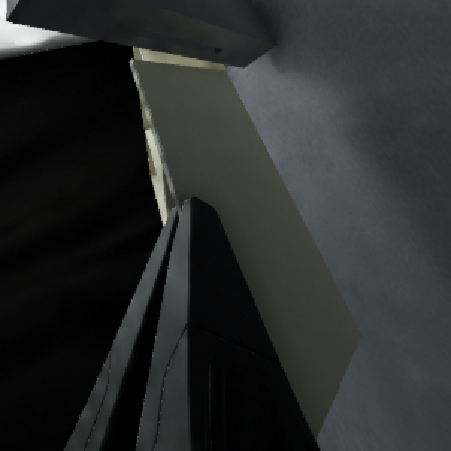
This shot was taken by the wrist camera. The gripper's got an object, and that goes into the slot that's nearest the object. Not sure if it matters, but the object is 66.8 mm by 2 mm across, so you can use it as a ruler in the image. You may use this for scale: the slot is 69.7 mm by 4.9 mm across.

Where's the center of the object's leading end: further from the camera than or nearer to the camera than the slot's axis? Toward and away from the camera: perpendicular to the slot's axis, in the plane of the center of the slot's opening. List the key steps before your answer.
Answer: Leading end at [185, 66], slot at [175, 41]
Gap along the axis ≈ 11.5 mm
Pushed straight in, it lands at [178, 46]
Its miss has a component of 6.4 px further from the camera
Scale that way ≈ 1.01 px/mm
Offset = 6.4 / 1.01 = 6.3 mm
Answer: Further
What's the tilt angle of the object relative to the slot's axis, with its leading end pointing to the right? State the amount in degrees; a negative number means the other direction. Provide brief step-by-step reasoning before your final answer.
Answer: Leading end at [185, 66]
50 mm back along its center line: [231, 174]
If it were straight, that would be at [224, 177]
The difference has a component of 8.4 px to the right
At about 2.56 px/mm, that's 8.4 / 2.56 = 3.3 mm
Its tail end leans asin(3.3 / 50) = 4° that way, so its leading end points to the left
Answer: -4
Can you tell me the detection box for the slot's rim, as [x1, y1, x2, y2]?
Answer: [111, 23, 222, 53]
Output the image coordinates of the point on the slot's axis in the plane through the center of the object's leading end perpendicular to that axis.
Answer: [182, 61]
